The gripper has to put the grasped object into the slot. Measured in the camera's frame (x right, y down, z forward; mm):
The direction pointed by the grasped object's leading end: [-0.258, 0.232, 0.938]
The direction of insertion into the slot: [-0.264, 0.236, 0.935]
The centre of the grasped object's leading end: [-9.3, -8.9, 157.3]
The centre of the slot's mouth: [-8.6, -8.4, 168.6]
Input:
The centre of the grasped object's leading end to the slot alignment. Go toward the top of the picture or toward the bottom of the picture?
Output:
Up
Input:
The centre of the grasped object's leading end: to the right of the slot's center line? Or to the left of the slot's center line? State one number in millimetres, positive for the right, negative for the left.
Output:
-3.6
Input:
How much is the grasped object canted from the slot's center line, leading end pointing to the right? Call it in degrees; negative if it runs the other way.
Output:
0
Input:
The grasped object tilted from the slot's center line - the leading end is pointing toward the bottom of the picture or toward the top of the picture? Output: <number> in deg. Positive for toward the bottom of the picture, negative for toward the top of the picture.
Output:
0
